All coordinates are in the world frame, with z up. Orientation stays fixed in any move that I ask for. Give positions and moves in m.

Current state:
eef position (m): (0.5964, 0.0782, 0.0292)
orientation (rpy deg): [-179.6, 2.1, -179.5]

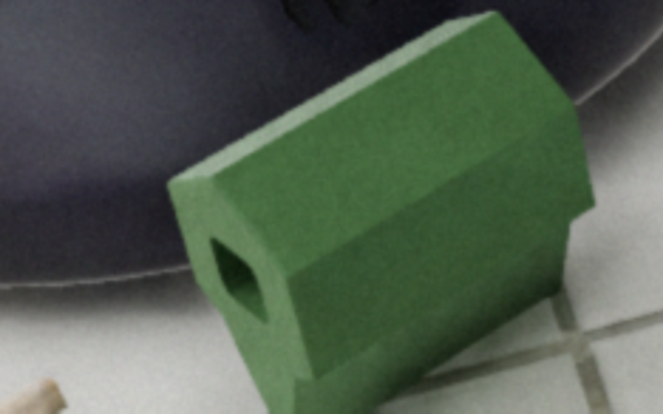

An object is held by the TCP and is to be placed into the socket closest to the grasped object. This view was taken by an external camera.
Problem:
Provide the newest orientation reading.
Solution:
[-179.6, 2.1, -179.5]

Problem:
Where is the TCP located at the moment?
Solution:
(0.5964, 0.0782, 0.0292)
